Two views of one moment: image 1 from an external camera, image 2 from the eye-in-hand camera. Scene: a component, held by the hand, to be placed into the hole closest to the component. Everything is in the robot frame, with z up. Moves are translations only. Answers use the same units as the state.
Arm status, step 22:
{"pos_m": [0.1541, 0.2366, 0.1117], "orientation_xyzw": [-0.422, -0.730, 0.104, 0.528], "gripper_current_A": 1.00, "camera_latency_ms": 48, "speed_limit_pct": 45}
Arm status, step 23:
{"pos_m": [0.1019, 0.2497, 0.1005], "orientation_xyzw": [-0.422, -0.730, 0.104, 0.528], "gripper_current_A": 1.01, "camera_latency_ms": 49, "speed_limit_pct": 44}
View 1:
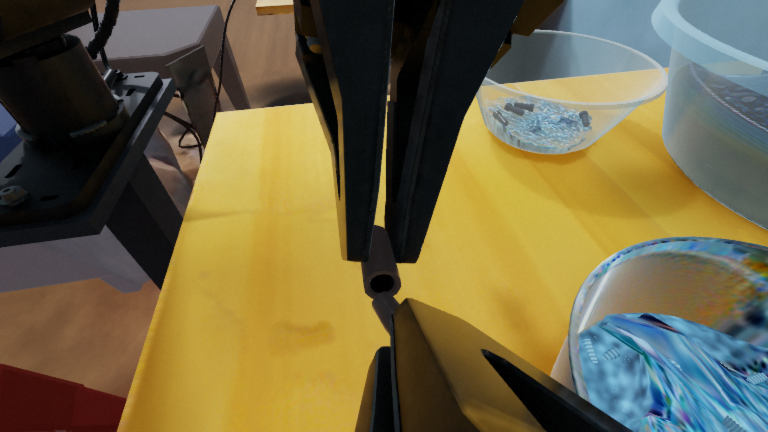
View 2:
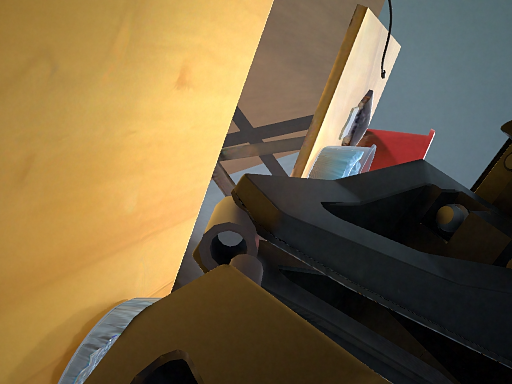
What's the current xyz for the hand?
[0.1019, 0.2497, 0.1005]
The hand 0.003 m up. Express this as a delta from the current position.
[0.0000, 0.0000, 0.0030]
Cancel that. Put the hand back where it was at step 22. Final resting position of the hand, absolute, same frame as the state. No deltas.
[0.1541, 0.2366, 0.1117]
